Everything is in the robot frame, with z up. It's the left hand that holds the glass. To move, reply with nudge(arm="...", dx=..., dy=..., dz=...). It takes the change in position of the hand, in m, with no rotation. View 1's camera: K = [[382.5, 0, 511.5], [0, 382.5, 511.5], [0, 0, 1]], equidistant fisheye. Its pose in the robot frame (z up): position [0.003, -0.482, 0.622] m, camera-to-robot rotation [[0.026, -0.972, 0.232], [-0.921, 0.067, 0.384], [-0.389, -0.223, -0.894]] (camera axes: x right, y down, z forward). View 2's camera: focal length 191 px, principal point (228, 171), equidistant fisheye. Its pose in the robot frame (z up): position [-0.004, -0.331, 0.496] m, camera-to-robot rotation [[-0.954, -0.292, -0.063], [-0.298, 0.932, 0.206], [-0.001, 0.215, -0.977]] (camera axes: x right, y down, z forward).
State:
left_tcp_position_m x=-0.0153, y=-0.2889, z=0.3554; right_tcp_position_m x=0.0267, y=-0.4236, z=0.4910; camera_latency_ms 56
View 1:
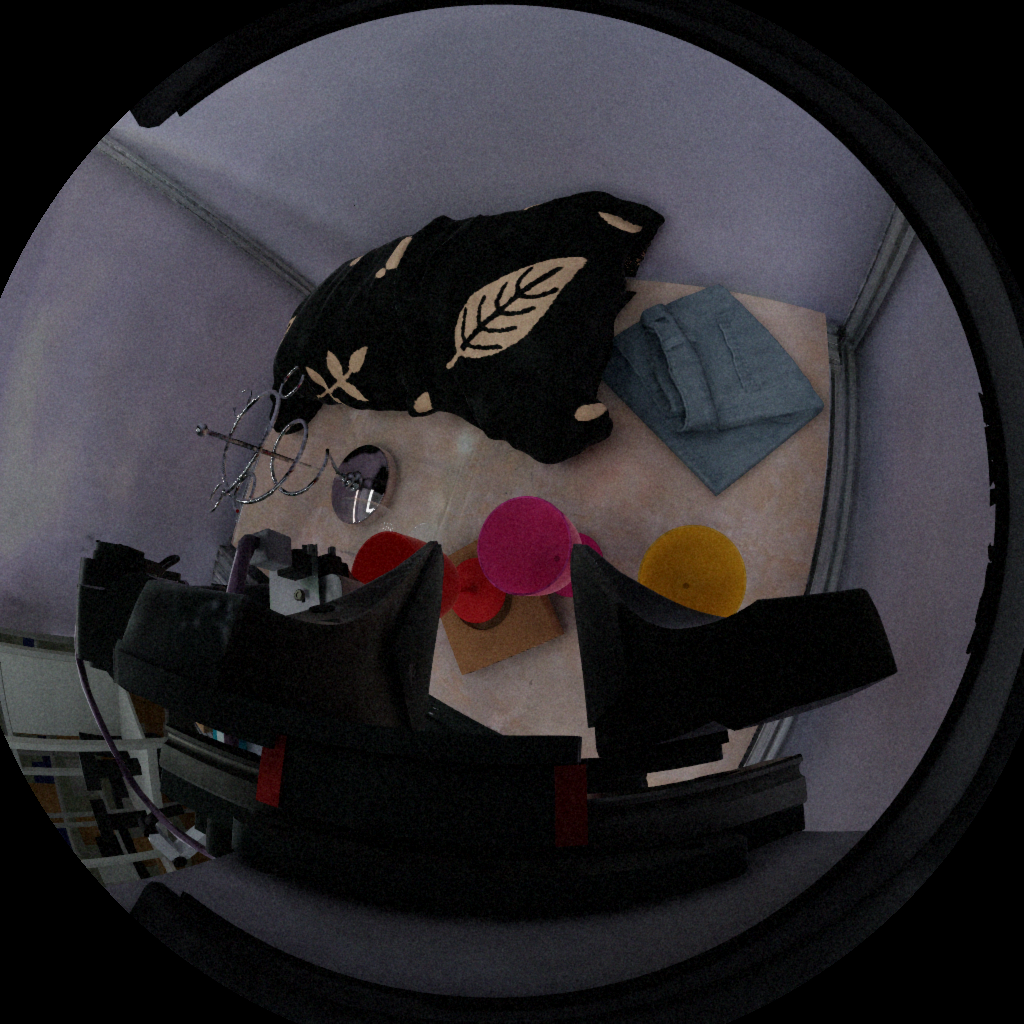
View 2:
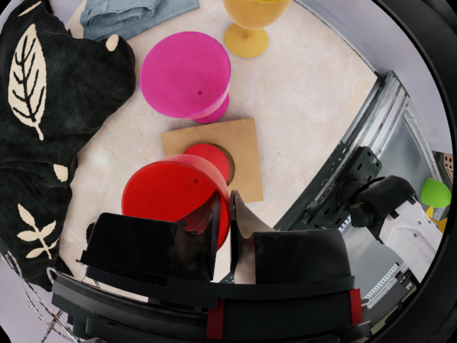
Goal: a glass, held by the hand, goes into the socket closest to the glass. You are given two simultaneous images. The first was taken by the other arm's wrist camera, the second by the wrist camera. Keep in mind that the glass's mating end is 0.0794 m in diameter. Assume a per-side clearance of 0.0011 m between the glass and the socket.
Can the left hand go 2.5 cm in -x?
nudge(arm="left", dx=-0.0250, dy=0.0000, dz=0.0000)
